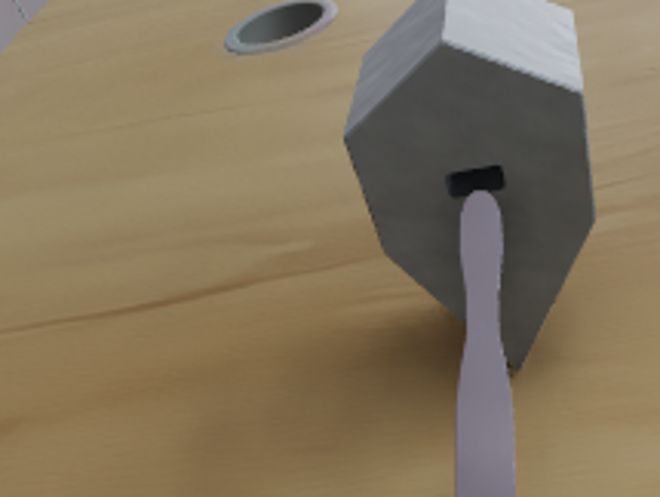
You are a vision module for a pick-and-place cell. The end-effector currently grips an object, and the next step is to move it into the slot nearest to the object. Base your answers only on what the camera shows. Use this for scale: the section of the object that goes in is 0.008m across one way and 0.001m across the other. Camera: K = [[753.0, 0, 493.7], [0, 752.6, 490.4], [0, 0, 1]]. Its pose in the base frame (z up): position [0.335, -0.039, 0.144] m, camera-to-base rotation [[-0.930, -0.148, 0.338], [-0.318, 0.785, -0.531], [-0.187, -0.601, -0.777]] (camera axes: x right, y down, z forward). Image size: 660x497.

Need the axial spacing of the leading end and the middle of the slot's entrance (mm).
19 mm
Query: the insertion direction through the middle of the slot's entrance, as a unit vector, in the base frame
[0.32, -0.95, 0.00]
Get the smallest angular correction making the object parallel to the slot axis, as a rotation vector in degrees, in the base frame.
[11, 4, 1]
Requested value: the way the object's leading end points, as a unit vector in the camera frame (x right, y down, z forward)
[-0.02, -0.90, 0.44]
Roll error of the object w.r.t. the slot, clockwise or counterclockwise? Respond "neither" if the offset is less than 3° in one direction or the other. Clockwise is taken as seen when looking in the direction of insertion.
clockwise
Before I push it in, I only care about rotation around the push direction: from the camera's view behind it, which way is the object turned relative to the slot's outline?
Clockwise
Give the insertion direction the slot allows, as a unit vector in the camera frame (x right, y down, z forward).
[0.01, -0.79, 0.61]
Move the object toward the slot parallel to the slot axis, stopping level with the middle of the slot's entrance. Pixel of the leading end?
[481, 141]
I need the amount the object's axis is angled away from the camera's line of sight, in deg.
42.0°
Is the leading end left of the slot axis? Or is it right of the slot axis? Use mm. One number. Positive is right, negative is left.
1
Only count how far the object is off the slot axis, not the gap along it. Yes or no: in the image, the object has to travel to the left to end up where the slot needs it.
Yes
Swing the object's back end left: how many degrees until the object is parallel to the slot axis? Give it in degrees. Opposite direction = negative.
2.2
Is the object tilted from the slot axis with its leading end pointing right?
no
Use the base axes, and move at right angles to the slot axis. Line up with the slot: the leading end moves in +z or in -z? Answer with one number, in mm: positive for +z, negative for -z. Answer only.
-8
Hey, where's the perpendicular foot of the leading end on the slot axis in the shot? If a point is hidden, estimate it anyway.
[473, 232]
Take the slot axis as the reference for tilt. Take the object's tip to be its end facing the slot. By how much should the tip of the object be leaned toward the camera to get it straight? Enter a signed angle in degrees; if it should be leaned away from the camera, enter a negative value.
-11.3°
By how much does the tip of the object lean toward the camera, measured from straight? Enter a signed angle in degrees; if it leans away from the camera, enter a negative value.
11.3°
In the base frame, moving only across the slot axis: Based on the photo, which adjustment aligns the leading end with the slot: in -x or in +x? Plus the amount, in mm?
+x, 3 mm
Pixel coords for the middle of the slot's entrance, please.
[475, 181]
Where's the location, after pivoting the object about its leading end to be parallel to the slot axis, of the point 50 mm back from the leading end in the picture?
[474, 371]
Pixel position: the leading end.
[479, 191]
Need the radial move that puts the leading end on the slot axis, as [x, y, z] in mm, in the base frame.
[3.0, 1.0, -8.5]
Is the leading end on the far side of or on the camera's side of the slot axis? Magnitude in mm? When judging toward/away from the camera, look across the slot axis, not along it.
camera's side, 9 mm
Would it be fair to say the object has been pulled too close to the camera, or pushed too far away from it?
pulled
